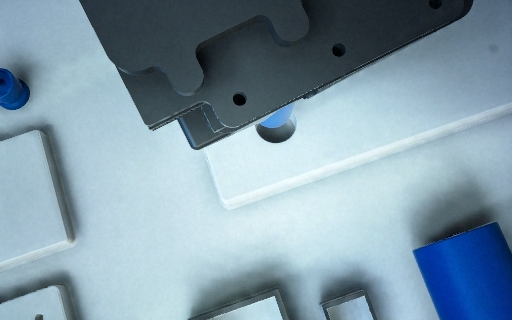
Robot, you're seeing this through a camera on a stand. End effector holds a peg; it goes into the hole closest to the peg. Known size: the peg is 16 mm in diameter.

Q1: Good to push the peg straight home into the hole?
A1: No. Tilt the peg's back end 2.9 degrees left and 5.2 degrees farther from the camera, pivoting on its leading end. Move the peg 1.4 mm right and 3.7 mm closer to the camera. Then guide it straight in.
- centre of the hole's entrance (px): (275, 122)
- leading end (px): (271, 108)
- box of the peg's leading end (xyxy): [251, 88, 292, 128]
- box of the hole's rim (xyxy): [255, 103, 296, 142]
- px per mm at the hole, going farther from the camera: 2.4
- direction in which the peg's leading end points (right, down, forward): [-0.01, 0.14, 0.99]
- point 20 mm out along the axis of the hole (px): (275, 107)
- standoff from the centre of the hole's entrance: 8.0 mm
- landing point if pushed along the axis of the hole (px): (272, 114)
